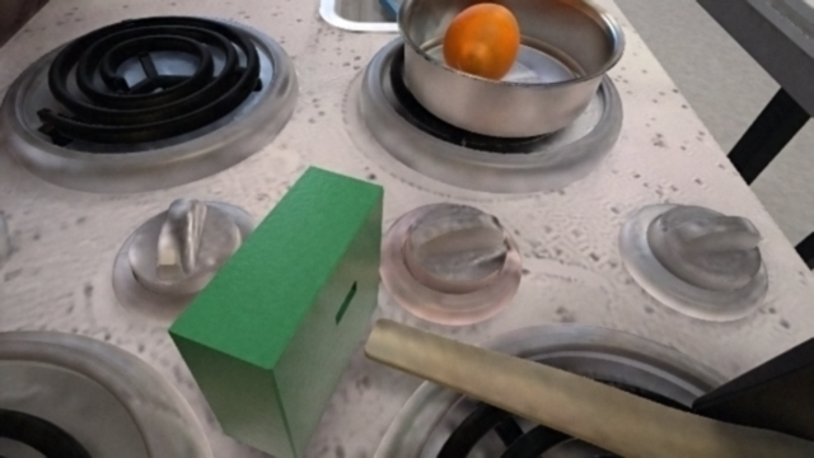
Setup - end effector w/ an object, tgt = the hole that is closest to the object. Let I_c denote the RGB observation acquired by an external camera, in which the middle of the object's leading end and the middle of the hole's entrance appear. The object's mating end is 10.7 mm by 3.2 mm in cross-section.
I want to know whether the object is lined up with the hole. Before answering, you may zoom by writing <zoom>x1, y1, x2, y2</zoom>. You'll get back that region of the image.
<zoom>240, 138, 560, 458</zoom>
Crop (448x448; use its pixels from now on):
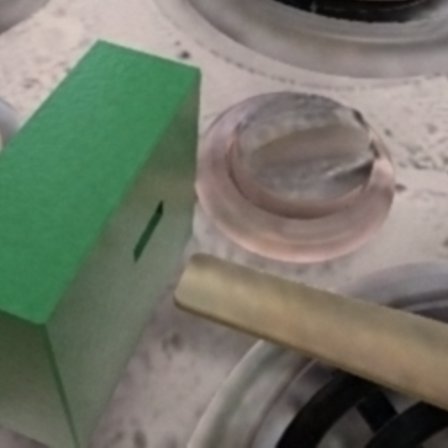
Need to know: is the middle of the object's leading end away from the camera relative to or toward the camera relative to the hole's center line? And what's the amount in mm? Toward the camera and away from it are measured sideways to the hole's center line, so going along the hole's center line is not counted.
3.3 mm toward
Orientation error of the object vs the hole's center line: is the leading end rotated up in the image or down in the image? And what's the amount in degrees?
0°
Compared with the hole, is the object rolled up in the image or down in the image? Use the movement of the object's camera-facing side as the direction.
Down
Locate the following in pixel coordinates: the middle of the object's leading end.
[183, 277]
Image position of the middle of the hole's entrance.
[149, 231]
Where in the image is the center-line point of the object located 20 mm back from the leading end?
[290, 316]
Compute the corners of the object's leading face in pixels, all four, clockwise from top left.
[194, 248], [194, 255], [172, 306], [171, 300]
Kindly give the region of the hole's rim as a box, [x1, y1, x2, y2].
[133, 198, 162, 265]
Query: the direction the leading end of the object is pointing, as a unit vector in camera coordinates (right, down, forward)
[-0.94, -0.29, 0.20]
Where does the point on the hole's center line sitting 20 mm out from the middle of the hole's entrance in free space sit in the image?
[249, 265]
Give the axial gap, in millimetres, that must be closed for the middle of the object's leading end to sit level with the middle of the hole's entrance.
9.8 mm
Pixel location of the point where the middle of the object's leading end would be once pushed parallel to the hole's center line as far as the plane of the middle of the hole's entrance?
[133, 259]
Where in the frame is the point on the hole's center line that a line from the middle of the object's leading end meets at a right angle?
[197, 247]
